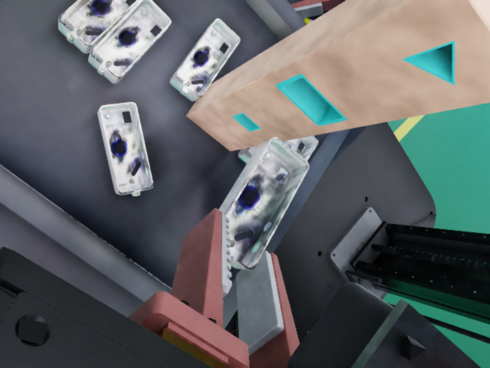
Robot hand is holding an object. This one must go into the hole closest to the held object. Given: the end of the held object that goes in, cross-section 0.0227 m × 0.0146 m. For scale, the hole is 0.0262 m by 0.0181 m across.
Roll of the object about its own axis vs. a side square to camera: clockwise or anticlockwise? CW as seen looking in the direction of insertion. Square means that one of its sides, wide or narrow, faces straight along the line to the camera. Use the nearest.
clockwise

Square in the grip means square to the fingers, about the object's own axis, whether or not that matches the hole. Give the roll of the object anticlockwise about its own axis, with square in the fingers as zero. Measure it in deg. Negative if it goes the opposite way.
7

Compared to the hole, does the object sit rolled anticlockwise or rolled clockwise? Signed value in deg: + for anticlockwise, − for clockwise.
7

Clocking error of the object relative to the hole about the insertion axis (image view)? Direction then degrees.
CCW 7 deg

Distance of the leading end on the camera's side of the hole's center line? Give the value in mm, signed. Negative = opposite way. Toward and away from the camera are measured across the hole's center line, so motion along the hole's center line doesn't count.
-14.1

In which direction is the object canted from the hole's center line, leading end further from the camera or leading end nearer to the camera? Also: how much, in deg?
further, 5 deg

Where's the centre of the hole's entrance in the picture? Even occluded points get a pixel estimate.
(310, 102)

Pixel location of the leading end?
(286, 151)

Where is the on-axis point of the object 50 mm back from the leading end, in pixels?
(233, 242)

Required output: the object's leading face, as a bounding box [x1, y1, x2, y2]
[263, 134, 310, 166]

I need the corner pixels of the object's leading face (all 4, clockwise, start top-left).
(263, 141), (277, 134), (310, 160), (294, 166)

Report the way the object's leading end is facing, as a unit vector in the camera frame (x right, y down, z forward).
[0.49, -0.80, 0.34]

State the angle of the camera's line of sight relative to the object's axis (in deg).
63 deg

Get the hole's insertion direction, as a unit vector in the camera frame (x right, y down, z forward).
[0.50, -0.82, 0.26]

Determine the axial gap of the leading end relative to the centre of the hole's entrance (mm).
20.2 mm

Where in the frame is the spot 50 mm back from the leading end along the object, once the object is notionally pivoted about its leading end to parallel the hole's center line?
(231, 243)

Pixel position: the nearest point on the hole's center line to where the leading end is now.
(289, 138)

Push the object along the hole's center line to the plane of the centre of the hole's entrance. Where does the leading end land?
(306, 117)
